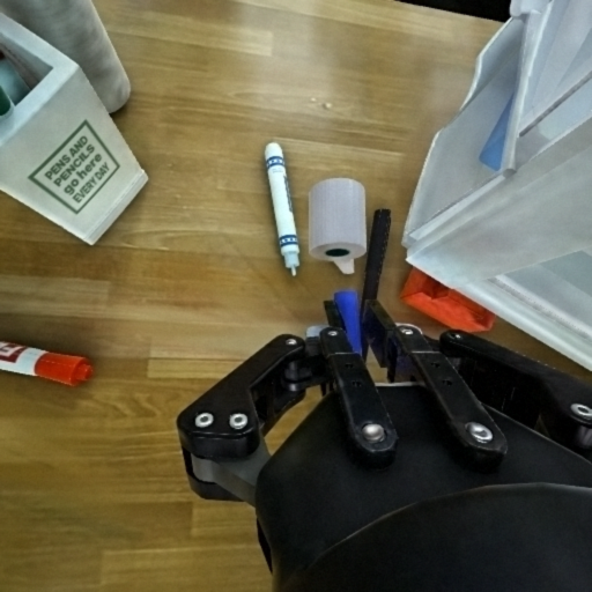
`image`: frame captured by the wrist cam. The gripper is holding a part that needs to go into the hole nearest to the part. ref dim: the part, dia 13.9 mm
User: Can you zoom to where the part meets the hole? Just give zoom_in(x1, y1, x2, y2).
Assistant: zoom_in(260, 190, 430, 360)
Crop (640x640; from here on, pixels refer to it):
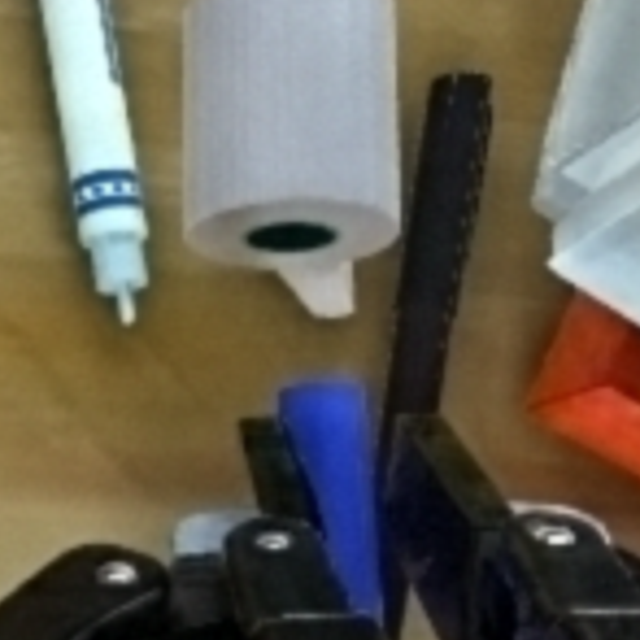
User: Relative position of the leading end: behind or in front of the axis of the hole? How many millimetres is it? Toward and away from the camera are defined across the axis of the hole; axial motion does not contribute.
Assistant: Unclear from this view: somewhere between 12.0 mm in front and 2.0 mm in front. I'd look again from closer, or from another side.
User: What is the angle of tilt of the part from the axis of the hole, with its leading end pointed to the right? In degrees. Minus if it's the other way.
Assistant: -3
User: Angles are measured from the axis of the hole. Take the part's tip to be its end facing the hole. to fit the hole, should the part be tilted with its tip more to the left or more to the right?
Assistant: right
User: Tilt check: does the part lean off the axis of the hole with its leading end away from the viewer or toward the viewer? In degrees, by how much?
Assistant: Away, 1 deg
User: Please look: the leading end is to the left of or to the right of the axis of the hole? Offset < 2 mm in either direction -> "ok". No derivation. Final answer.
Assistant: Right
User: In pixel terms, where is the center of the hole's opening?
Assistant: (290,237)
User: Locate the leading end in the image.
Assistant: (319,389)
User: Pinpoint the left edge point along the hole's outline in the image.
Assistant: (246,239)
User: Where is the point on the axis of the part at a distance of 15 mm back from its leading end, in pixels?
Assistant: (326,483)
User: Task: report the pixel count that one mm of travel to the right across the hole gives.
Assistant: 6.0
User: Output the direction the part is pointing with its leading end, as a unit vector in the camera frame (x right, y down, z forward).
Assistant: [-0.04, -0.98, 0.20]
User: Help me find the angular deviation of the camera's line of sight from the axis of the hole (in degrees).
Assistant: 72 deg
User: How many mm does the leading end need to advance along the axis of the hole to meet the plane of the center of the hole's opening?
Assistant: 27.5 mm
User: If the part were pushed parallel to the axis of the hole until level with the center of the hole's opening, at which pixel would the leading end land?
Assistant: (316,223)
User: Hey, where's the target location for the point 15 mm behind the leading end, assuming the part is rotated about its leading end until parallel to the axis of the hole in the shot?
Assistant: (321,484)
